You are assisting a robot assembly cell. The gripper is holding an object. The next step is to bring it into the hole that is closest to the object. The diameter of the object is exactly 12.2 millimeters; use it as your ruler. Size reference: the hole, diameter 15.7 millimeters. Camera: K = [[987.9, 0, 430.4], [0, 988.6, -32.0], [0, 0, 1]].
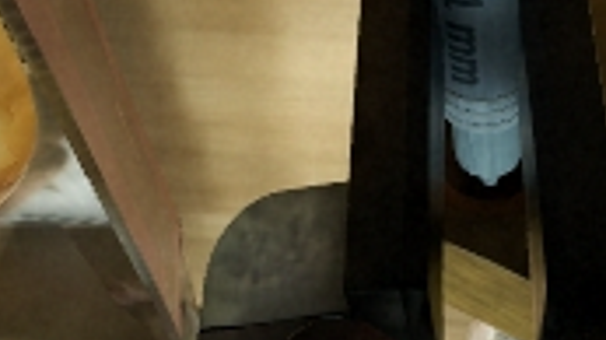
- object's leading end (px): (490, 180)
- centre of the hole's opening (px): (488, 147)
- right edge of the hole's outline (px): (544, 144)
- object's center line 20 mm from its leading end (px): (486, 104)
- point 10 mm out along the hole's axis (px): (487, 117)
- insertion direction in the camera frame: [0.07, 0.55, 0.83]
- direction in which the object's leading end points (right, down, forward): [0.08, 0.63, 0.77]
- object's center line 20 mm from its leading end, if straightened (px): (486, 117)
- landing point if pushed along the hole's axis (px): (491, 187)
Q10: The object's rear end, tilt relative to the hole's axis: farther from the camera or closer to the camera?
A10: farther
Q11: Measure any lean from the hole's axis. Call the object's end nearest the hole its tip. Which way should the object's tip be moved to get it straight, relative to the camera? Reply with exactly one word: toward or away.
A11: away
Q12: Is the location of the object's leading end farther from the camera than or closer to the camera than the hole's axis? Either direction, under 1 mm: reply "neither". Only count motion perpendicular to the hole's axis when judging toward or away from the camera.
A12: closer
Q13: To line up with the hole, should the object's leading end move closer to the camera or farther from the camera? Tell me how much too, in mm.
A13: 6 mm farther
